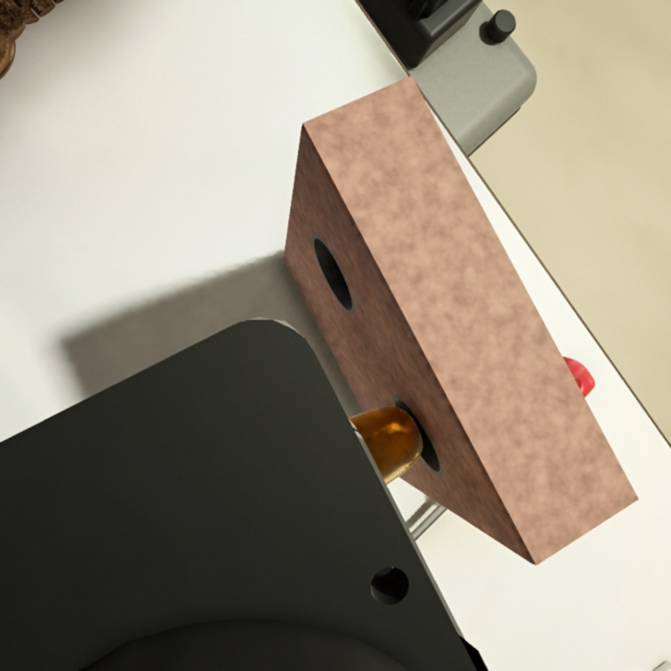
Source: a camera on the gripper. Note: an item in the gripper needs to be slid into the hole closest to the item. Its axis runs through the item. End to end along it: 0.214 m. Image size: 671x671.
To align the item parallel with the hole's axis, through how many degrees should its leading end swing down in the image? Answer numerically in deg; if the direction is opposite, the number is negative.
-1

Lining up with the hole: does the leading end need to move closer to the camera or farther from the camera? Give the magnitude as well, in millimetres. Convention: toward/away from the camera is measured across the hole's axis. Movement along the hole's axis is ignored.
Farther, 7.7 mm

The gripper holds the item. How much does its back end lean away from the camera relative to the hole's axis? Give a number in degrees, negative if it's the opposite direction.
1
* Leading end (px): (414, 426)
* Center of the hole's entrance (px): (416, 434)
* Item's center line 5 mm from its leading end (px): (400, 433)
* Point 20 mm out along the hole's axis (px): (361, 466)
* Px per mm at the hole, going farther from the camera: 0.7

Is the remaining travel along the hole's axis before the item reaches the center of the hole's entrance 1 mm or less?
Yes
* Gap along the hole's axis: 0.8 mm
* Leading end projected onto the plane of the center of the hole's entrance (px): (416, 424)
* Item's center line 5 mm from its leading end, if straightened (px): (400, 434)
